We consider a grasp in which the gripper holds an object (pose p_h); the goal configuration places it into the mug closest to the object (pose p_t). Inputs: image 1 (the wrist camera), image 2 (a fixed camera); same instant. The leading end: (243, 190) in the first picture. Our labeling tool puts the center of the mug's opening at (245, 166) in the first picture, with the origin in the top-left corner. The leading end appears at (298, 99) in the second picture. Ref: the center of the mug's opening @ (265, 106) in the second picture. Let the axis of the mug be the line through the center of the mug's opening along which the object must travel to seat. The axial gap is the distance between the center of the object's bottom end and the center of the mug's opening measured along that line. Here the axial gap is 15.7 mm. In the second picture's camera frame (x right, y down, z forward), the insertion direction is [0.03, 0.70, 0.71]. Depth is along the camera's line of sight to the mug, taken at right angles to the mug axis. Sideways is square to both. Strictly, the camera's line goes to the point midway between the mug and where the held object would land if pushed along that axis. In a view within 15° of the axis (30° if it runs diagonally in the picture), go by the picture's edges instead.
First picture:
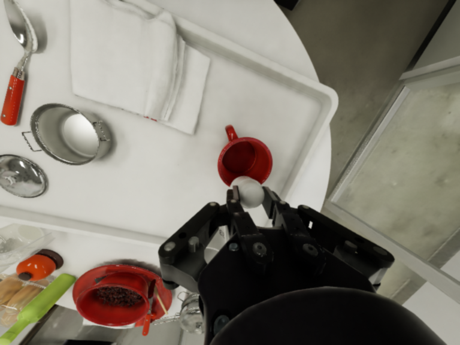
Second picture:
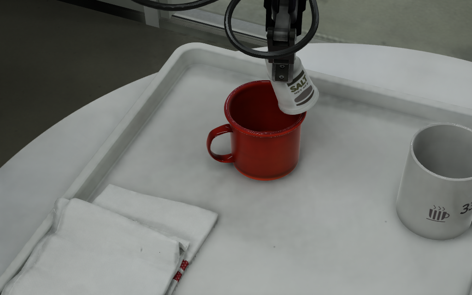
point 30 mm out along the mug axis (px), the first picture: (249, 171)
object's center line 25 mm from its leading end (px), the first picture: (246, 191)
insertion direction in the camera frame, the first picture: [-0.08, -0.30, 0.95]
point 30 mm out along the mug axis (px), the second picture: (265, 85)
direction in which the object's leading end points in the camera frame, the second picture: [0.38, 0.65, 0.66]
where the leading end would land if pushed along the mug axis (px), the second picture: (298, 110)
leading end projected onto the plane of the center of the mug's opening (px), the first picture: (242, 186)
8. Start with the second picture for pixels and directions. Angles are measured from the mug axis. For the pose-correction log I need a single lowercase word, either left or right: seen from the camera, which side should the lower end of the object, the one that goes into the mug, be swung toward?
left
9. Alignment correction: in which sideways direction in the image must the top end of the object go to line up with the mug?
Right
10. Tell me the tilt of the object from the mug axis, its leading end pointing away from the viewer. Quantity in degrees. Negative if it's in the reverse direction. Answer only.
2
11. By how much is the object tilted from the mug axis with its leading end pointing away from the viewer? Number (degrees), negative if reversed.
2
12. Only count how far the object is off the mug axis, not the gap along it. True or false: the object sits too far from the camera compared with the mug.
False
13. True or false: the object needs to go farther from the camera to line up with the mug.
True
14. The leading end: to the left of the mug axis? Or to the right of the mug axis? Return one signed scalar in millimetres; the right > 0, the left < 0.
35.9
